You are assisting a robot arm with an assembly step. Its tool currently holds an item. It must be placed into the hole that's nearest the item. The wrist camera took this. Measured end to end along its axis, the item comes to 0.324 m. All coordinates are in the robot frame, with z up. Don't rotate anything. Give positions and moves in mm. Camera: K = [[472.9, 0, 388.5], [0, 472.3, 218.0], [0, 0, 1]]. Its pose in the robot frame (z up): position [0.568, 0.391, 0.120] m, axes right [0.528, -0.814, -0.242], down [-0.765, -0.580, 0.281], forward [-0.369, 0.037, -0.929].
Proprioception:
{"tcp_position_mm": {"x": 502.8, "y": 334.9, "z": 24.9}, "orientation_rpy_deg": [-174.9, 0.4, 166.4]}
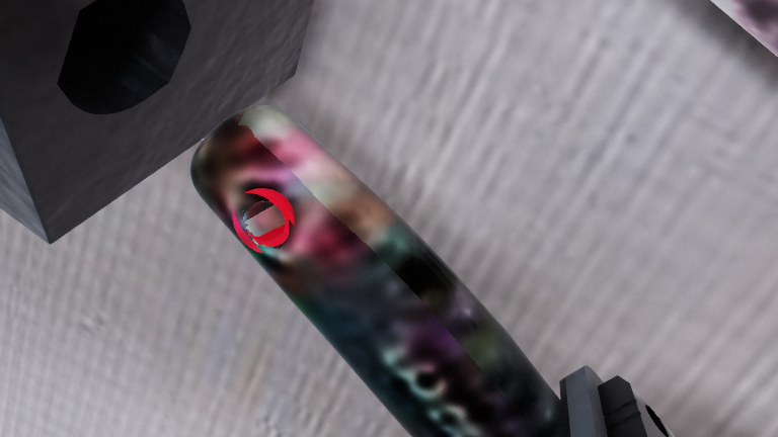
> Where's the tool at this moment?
{"x": 502.8, "y": 334.9, "z": 24.9}
